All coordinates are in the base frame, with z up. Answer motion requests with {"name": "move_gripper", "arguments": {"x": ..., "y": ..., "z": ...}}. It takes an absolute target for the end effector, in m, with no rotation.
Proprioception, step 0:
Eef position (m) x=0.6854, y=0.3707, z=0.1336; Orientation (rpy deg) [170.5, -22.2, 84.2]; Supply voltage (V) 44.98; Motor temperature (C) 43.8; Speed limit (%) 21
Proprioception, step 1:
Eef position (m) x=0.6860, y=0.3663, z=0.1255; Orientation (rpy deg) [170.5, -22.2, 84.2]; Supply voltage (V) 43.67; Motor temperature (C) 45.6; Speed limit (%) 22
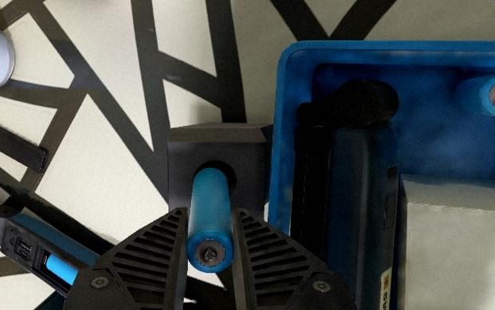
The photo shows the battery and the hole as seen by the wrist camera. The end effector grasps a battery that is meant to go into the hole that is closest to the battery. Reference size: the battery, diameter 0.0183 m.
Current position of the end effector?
x=0.6860, y=0.3663, z=0.1255
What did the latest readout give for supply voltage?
43.67 V
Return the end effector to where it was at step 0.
{"name": "move_gripper", "arguments": {"x": 0.6854, "y": 0.3707, "z": 0.1336}}
